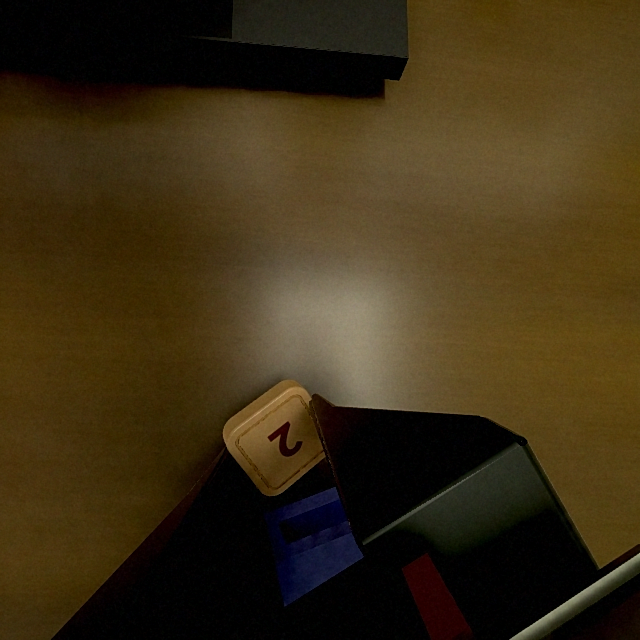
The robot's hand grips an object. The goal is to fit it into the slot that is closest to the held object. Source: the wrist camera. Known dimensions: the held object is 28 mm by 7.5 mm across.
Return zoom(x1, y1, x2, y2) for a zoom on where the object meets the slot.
zoom(180, 400, 400, 620)
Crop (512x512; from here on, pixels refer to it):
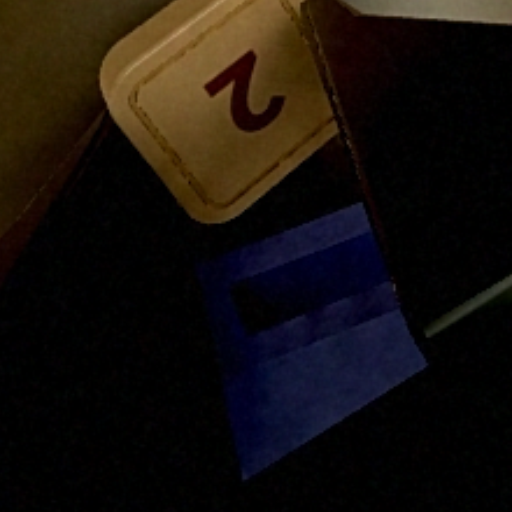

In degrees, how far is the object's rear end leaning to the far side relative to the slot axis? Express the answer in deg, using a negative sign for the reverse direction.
-1

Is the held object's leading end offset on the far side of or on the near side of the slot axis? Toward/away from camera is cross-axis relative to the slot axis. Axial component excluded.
far side

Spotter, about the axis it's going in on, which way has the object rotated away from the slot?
Counterclockwise

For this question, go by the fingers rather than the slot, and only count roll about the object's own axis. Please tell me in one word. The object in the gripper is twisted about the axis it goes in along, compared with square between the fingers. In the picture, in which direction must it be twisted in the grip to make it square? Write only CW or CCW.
CW

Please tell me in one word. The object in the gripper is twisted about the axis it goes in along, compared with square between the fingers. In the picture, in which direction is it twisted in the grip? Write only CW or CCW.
CCW

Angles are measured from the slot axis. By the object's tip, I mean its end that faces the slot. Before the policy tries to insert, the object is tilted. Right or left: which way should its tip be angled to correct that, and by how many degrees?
Left, 14 degrees
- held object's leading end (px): (284, 156)
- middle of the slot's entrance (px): (335, 271)
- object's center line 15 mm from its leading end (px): (232, 81)
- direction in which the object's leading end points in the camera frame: [0.45, 0.82, 0.35]
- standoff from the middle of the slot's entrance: 13.9 mm
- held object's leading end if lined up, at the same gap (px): (310, 191)
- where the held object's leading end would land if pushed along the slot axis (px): (308, 232)
